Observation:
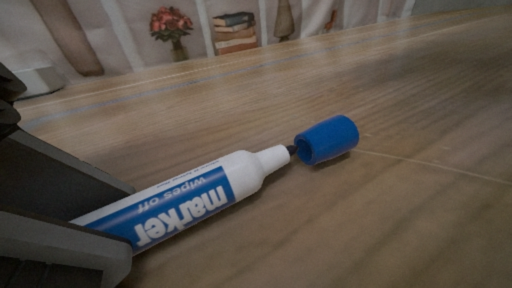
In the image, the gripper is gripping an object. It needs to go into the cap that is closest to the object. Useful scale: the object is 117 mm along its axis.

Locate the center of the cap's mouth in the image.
(303, 150)

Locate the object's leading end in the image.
(299, 146)

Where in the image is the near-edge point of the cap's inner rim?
(309, 147)

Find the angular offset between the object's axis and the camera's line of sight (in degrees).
59

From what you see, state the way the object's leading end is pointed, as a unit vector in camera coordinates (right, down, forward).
[0.87, -0.37, 0.32]

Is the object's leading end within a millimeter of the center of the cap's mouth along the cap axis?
Yes

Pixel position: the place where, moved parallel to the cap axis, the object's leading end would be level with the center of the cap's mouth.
(299, 146)

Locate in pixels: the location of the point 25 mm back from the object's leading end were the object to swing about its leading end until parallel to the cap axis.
(250, 168)

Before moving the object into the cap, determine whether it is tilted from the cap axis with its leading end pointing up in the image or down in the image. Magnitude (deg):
1 degree up

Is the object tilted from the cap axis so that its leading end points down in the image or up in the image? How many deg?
1 degree up
